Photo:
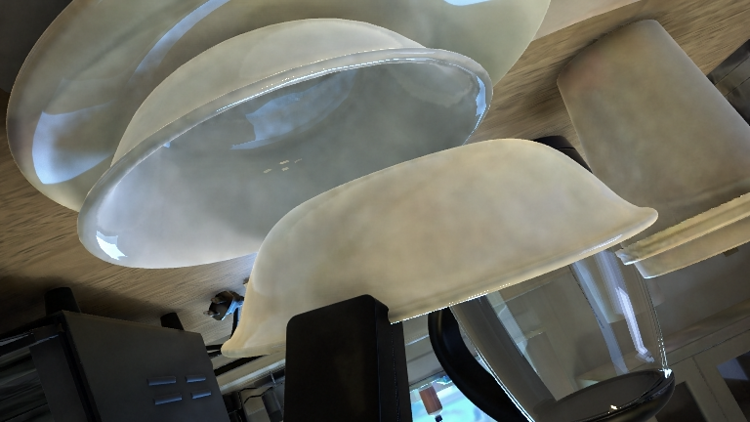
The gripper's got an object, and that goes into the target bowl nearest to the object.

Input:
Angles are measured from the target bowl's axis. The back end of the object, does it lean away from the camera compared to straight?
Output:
Yes
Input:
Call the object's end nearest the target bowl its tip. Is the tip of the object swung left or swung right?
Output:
It's swung right.
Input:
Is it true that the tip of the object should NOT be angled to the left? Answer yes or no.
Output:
no
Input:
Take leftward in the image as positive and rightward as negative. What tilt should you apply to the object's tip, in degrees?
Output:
5°
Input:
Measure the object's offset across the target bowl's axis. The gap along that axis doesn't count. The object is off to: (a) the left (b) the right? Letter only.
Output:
b
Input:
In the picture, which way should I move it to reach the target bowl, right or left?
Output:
left
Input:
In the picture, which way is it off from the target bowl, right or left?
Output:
right
